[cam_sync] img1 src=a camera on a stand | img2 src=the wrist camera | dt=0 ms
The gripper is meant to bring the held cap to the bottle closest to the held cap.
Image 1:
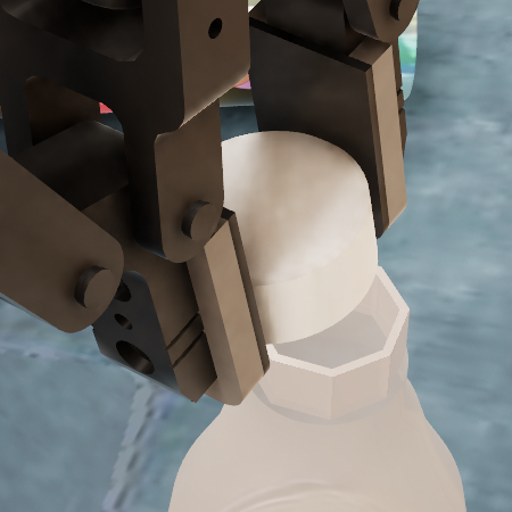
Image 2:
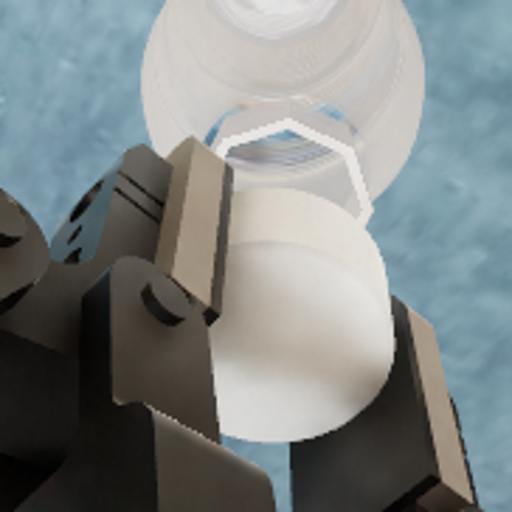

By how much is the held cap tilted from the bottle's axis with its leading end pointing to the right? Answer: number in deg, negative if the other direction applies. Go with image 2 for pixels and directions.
1
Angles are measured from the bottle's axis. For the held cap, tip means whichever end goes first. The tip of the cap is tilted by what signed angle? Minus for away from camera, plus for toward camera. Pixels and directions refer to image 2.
+8°
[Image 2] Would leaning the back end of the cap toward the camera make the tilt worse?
No
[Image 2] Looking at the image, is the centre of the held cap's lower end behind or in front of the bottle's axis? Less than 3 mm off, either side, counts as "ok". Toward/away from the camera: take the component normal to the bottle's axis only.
Behind
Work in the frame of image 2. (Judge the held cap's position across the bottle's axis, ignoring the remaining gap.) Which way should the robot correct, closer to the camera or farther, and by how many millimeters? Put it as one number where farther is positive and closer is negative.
-8 mm
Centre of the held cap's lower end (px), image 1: [276, 264]
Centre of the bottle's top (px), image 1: [327, 312]
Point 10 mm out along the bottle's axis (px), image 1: [329, 269]
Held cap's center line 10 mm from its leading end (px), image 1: [267, 219]
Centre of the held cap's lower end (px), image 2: [270, 287]
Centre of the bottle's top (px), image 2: [282, 204]
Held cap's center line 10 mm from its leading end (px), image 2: [269, 331]
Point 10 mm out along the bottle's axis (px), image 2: [282, 232]
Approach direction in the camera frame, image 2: [0.08, -0.33, 0.94]
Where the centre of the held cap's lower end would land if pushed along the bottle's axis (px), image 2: [270, 256]
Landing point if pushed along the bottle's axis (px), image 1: [275, 308]
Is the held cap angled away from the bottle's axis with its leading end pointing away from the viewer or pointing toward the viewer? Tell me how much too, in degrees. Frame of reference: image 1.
Away, 1 deg
